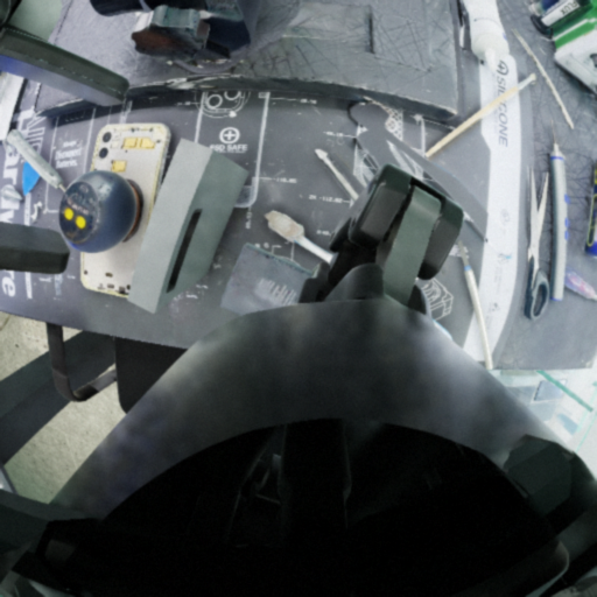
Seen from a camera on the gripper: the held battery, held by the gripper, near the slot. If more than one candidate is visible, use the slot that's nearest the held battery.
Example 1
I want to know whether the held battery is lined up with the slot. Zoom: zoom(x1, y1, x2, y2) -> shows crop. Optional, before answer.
zoom(140, 170, 330, 360)
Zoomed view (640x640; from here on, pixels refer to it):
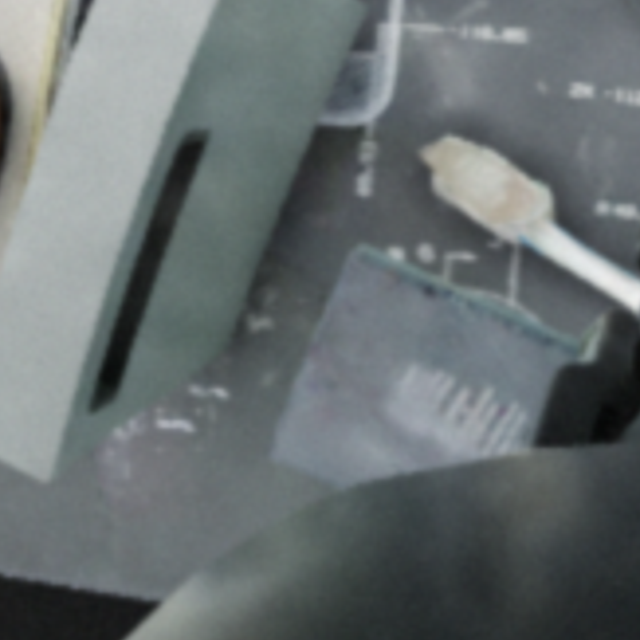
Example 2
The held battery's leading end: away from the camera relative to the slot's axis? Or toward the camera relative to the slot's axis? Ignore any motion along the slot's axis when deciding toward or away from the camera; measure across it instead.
away
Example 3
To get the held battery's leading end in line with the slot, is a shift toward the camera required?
yes
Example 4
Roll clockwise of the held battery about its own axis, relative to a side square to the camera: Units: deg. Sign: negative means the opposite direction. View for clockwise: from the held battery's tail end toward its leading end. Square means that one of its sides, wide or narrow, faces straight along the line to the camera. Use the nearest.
-19
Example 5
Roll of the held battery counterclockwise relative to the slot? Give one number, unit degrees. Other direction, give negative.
2
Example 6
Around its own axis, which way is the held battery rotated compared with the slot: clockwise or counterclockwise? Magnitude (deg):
counterclockwise, 2°
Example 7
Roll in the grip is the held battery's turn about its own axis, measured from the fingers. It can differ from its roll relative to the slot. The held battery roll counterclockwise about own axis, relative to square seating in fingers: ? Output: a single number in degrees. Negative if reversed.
5
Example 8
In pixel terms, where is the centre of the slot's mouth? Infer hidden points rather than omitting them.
(144, 274)
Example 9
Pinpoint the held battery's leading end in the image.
(307, 351)
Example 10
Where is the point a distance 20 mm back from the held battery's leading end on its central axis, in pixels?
(410, 398)
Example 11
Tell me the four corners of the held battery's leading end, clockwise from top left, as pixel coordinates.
(346, 247), (355, 240), (273, 444), (261, 459)
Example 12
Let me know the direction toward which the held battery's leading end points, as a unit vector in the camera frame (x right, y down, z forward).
[-0.91, -0.41, -0.12]
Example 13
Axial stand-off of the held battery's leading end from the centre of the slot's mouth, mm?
26.9 mm
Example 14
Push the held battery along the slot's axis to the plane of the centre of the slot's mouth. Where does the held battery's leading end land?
(173, 290)
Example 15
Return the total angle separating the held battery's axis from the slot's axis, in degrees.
1°
